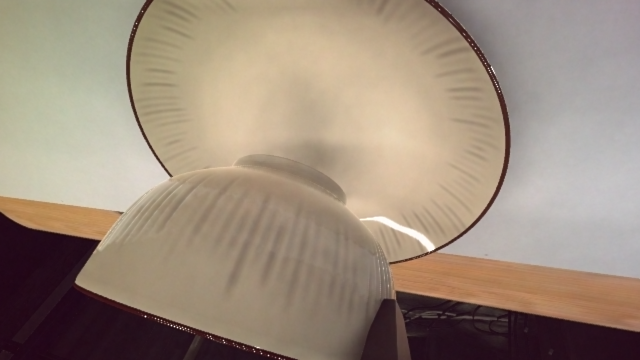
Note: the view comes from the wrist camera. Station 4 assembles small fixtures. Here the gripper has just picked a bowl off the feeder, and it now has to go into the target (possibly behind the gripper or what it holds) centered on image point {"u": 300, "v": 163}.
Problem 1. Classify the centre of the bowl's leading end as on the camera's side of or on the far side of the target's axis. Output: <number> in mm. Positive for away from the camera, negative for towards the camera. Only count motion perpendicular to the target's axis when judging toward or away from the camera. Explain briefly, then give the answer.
Leading end at (290, 184), target at (300, 163)
Gap along the axis ≈ 13.8 mm
Pushed straight in, it lands at (299, 165)
Its miss has a component of 1.8 px away from the camera
Scale that way ≈ 1.4 px/mm
Offset = 1.8 / 1.4 = 1.3 mm
Final answer: 1.3
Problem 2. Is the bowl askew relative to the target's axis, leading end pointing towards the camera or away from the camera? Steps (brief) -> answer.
If it were straight, the bowl would be seen about 50° from end-on
It's seen about 69° from end-on
Its tail end leans 69 - 50 = 19° away from the camera, so its leading end points towards the camera
Final answer: Towards
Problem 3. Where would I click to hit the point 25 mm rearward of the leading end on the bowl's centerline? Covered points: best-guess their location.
(272, 235)
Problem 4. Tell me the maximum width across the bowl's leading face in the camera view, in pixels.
120
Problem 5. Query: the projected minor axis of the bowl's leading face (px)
44
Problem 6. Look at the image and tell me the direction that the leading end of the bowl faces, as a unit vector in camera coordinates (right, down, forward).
[0.27, -0.87, 0.40]
